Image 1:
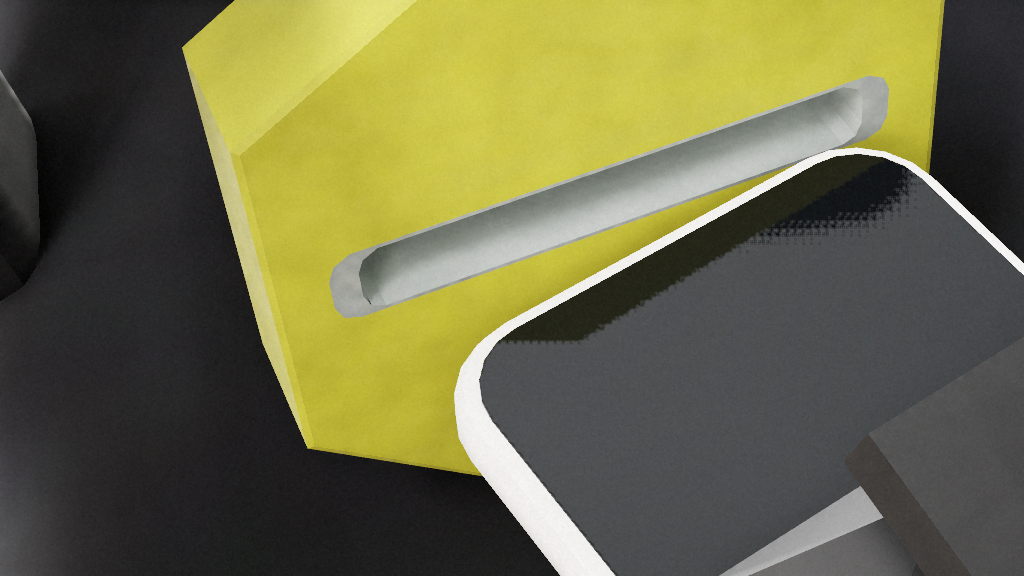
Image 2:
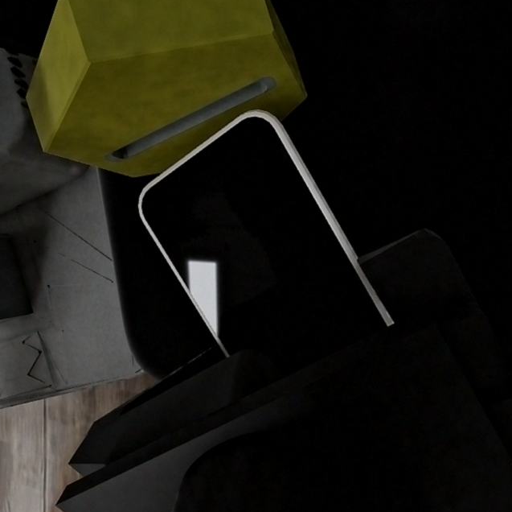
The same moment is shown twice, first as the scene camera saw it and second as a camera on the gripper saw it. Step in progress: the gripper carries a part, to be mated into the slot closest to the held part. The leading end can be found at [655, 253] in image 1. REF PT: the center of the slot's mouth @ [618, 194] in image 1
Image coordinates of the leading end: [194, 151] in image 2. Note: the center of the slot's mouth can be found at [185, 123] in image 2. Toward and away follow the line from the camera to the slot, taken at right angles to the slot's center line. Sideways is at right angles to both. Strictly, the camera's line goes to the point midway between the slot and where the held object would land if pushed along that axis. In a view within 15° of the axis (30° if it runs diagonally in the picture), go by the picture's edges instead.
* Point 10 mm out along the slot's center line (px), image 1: [647, 238]
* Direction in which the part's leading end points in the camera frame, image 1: [-0.56, -0.66, 0.51]
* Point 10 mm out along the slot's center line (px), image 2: [192, 144]
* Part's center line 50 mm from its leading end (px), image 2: [250, 246]
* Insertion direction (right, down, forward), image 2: [-0.30, -0.95, -0.02]
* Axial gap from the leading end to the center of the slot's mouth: 13 mm
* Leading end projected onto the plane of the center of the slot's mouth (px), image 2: [185, 123]
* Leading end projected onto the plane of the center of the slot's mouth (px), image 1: [617, 196]
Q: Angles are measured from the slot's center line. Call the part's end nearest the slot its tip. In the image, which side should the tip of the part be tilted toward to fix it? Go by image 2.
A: Right
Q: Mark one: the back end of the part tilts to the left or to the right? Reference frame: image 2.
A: right
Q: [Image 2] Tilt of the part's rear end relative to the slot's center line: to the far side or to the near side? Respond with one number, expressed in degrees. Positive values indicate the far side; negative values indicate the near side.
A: 3
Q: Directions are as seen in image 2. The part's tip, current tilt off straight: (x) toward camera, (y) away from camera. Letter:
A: x
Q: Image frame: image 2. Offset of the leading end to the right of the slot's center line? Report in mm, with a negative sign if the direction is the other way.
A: 0
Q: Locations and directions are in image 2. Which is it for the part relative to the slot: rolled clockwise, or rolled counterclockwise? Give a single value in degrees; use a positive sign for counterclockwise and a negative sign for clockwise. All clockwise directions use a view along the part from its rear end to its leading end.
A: -1
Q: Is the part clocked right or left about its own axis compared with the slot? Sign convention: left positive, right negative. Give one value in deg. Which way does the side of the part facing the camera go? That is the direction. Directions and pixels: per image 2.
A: -1
